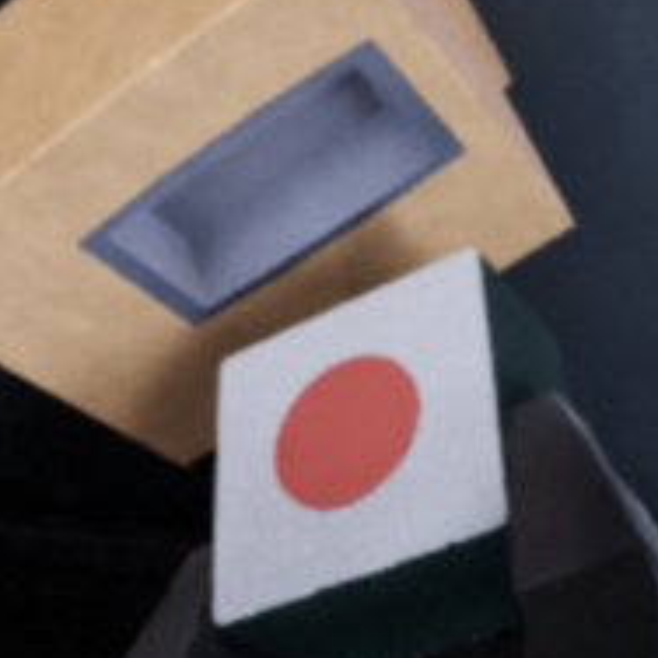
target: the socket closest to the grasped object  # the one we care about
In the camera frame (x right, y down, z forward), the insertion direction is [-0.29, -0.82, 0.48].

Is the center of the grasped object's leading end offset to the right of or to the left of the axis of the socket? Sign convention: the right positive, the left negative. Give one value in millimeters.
+6.4
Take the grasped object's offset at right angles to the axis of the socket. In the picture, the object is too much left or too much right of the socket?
Too much right
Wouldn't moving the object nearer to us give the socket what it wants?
Yes
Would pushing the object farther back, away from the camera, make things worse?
Yes
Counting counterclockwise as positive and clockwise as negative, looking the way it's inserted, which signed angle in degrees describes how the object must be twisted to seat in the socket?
-1.6°
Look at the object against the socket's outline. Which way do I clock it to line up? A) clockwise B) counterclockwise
A
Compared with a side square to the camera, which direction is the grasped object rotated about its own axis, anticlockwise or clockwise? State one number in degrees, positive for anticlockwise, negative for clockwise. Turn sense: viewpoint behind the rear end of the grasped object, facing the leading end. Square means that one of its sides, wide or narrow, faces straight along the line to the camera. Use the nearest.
+29.9
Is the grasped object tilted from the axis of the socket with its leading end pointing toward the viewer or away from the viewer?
away
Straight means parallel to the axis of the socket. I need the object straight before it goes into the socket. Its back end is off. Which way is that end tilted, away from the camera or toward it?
Toward the camera.
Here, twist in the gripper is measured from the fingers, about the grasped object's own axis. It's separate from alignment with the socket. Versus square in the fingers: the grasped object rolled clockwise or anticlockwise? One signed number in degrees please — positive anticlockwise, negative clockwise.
-0.4
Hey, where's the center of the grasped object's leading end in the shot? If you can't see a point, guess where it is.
[388, 348]
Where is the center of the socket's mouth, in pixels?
[274, 194]
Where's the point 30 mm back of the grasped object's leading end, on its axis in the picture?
[402, 566]
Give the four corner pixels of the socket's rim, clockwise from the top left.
[102, 234], [352, 59], [441, 159], [209, 310]
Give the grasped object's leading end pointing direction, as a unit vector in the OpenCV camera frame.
[-0.05, -0.85, 0.52]
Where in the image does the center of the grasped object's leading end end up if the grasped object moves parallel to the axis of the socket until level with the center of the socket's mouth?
[345, 236]
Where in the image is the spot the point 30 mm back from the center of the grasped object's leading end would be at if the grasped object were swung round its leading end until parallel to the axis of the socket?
[469, 558]
